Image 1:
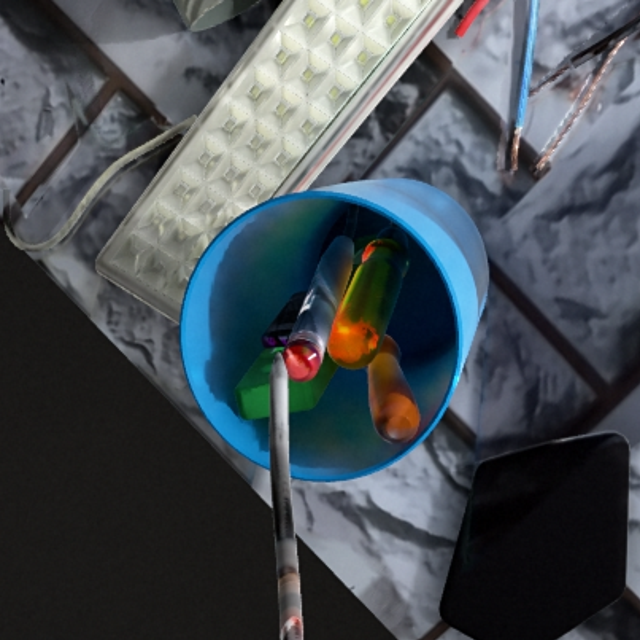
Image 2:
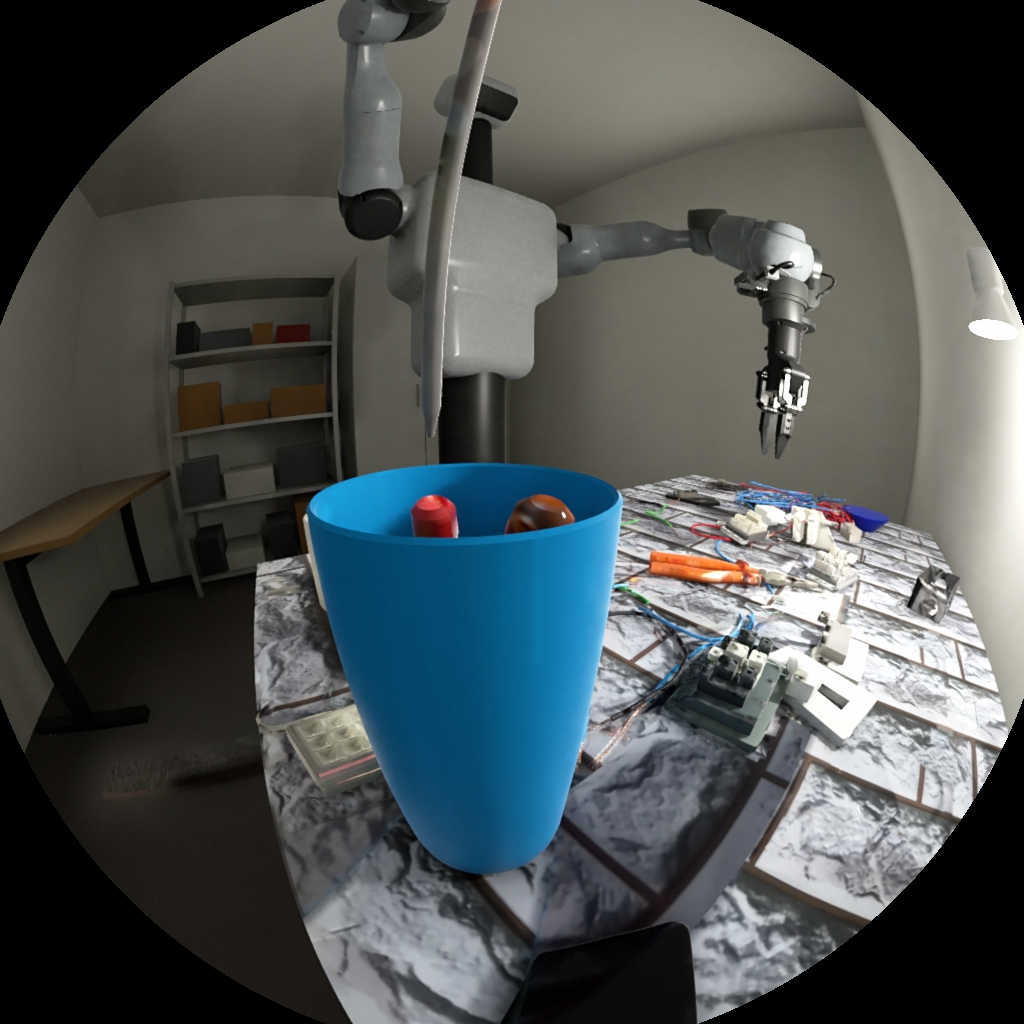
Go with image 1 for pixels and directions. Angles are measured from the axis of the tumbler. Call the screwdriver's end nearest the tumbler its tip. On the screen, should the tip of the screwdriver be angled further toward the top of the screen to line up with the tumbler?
No

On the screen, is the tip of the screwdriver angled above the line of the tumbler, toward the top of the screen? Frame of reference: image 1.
Yes

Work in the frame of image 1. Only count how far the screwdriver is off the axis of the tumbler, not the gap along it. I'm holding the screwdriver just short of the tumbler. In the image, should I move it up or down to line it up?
up

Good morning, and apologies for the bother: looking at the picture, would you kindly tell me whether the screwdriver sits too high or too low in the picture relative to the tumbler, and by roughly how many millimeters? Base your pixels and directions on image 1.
Too low, by 2 mm

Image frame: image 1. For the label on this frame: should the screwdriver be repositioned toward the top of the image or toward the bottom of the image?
Top

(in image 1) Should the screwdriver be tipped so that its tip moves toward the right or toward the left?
Its tip should move toward the right.

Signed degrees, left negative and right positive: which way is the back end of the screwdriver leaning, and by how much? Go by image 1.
+15.7°

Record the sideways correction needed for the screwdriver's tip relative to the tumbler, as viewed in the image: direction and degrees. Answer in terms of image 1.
Right, 15.7°

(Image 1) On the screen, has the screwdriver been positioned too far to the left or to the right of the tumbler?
It has been positioned too far to the left.

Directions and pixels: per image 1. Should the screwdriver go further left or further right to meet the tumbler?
right

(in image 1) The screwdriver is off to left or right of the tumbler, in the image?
Left
